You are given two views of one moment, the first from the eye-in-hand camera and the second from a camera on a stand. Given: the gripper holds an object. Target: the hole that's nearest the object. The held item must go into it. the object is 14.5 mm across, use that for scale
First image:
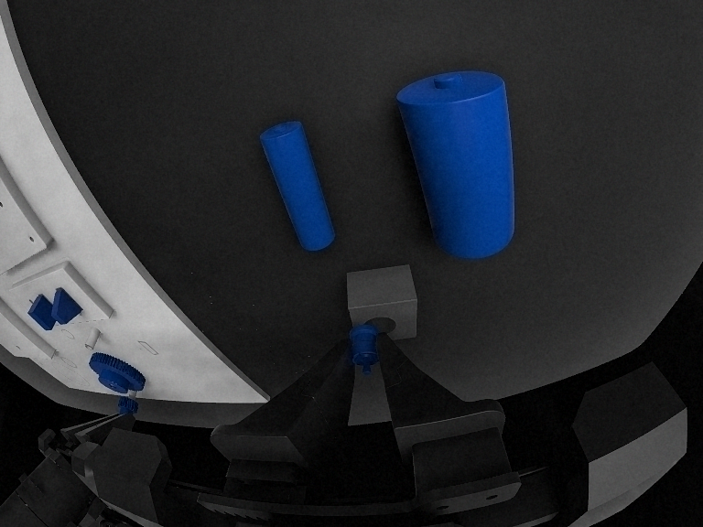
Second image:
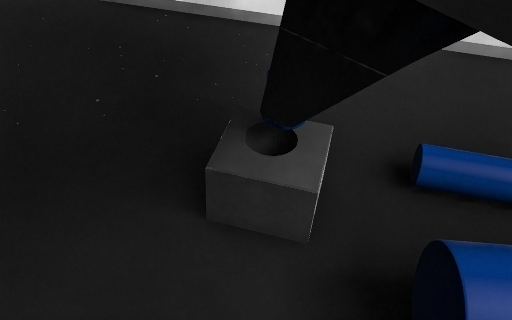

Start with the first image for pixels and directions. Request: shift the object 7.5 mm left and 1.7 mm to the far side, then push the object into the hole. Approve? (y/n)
No. That move goes the wrong way. Move the object 7.5 mm right and 1.7 mm to the far side. Then slide it straight in.
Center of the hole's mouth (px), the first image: (379, 326)
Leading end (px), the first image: (364, 332)
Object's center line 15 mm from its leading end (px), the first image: (366, 359)
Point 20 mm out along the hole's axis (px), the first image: (383, 362)
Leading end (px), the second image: (283, 116)
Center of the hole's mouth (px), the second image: (271, 138)
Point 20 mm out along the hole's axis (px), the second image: (276, 83)
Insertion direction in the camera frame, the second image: [-0.06, 0.74, 0.67]
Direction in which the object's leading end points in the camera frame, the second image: [-0.07, 0.75, 0.66]
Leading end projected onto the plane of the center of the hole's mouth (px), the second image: (282, 125)
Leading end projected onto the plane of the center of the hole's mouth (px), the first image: (363, 326)
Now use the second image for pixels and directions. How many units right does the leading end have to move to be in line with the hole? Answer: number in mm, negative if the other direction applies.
-3.2
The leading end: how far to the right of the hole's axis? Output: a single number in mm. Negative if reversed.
3.2
